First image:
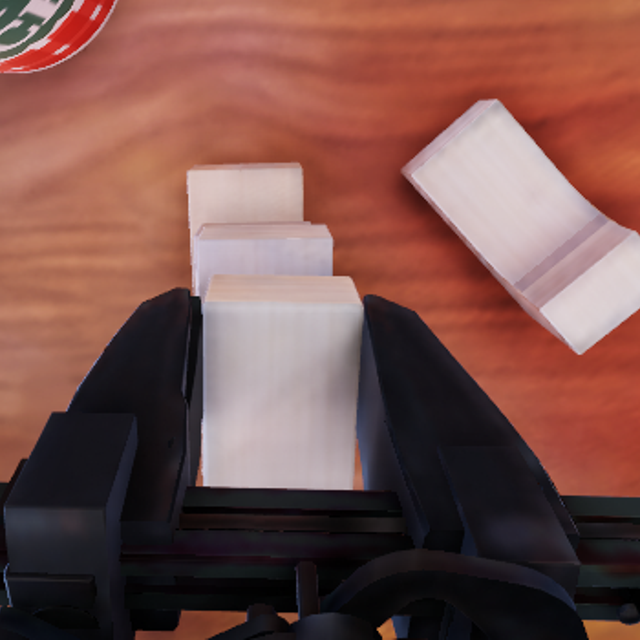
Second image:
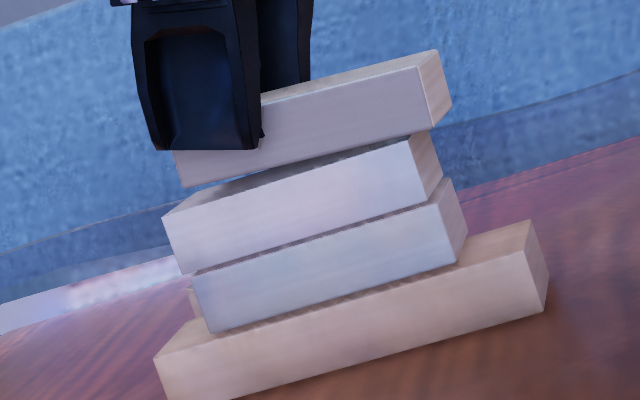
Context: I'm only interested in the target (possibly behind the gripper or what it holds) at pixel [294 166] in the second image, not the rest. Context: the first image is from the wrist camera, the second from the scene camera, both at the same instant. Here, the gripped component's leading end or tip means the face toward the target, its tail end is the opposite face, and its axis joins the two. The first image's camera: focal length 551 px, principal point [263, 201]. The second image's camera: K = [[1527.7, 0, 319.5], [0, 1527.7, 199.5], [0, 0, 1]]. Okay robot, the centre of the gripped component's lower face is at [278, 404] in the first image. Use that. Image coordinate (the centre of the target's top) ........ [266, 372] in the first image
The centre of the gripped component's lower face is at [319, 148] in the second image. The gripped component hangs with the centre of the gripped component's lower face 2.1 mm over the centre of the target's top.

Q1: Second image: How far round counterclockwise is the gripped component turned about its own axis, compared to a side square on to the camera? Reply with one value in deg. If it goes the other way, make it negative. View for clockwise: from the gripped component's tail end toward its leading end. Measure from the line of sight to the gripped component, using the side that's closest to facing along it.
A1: -16
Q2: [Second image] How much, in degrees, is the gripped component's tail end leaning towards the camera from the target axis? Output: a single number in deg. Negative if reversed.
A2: +1
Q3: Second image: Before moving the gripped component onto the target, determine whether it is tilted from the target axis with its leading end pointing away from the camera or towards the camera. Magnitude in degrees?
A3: 1° away
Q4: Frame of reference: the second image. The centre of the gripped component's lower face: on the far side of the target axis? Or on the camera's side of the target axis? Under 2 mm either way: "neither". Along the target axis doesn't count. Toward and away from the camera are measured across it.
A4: neither
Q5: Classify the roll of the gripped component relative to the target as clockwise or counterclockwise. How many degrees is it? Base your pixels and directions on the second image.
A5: 2° clockwise
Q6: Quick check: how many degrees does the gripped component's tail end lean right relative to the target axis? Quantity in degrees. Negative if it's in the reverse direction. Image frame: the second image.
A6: +4
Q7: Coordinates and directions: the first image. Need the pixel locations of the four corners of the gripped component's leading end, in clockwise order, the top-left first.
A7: [209, 272], [352, 275], [339, 522], [211, 520]
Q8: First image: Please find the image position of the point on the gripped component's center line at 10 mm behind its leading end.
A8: [279, 433]
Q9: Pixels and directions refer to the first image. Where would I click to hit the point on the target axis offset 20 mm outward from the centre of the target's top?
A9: [265, 422]
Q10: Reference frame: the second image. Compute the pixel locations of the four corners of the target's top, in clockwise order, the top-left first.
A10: [158, 218], [194, 190], [425, 117], [408, 139]
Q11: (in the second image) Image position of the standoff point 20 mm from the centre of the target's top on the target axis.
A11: [266, 86]
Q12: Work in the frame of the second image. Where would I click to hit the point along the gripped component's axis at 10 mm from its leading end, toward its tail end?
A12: [308, 107]
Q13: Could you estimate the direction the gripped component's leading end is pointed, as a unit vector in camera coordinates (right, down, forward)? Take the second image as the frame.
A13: [0.27, 0.95, 0.16]
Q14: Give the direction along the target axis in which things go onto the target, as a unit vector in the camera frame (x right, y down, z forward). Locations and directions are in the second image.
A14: [0.33, 0.93, 0.15]
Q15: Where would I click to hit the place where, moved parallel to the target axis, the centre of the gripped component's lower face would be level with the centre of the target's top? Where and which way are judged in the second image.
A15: [322, 156]
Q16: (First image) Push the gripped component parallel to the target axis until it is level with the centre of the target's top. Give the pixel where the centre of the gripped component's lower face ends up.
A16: [278, 399]
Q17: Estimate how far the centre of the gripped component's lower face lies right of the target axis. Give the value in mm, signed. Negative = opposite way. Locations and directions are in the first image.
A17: +2
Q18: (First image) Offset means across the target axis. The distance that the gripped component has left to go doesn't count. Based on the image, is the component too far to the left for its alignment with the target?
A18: No
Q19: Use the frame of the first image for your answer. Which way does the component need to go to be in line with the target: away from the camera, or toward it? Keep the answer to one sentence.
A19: It needs to go toward the camera.
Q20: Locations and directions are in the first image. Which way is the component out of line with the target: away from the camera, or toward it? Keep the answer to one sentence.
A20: It is out of line away from the camera.
